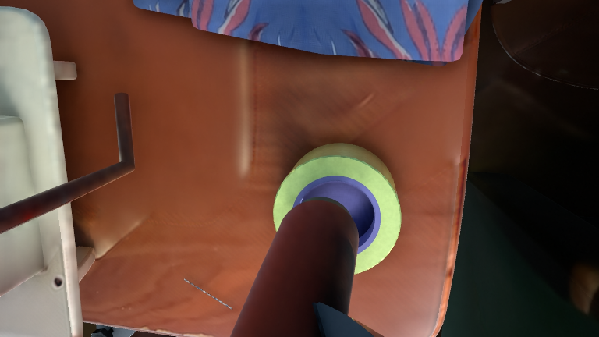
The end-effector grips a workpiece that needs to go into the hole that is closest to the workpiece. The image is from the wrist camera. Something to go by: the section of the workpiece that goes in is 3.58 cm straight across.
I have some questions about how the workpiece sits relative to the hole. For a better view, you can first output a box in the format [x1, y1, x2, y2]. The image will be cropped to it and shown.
[190, 87, 440, 337]
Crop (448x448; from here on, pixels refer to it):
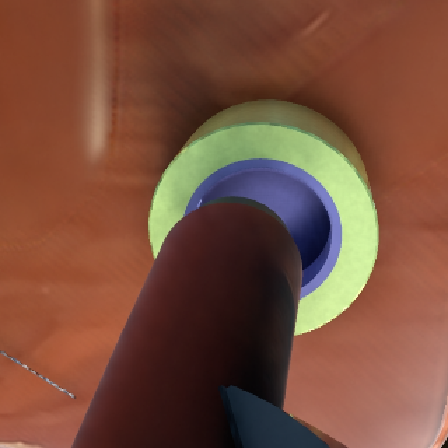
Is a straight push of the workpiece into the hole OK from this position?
No. Move the workpiece 5.5 mm right and 2.3 mm towards the camera. Then guide it straight in.
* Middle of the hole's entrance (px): (260, 234)
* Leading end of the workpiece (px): (235, 253)
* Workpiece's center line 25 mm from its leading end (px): (222, 292)
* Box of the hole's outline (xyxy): [191, 168, 331, 298]
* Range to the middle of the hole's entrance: 19.8 cm
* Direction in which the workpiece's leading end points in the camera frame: [0.17, -0.21, 0.96]
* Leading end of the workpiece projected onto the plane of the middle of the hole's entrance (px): (239, 237)
